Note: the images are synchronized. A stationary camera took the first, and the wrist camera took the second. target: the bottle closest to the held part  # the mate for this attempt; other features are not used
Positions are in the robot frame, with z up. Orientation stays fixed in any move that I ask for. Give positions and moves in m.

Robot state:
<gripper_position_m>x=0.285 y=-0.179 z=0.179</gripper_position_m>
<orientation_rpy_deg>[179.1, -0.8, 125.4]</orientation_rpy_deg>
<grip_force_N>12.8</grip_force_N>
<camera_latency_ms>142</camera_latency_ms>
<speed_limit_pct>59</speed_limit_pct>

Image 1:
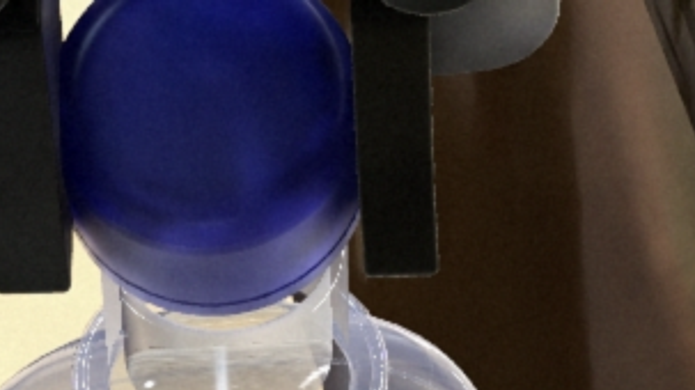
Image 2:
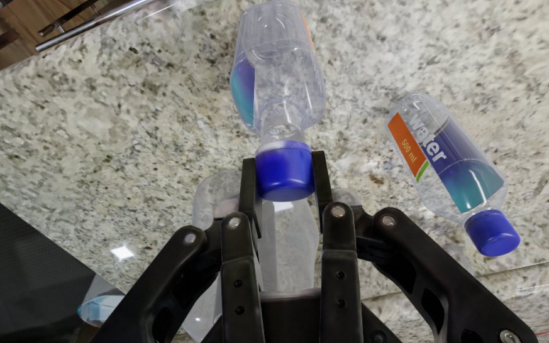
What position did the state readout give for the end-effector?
x=0.285 y=-0.179 z=0.179
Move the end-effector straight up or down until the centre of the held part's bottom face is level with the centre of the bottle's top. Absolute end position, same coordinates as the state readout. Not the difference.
x=0.285 y=-0.179 z=0.168
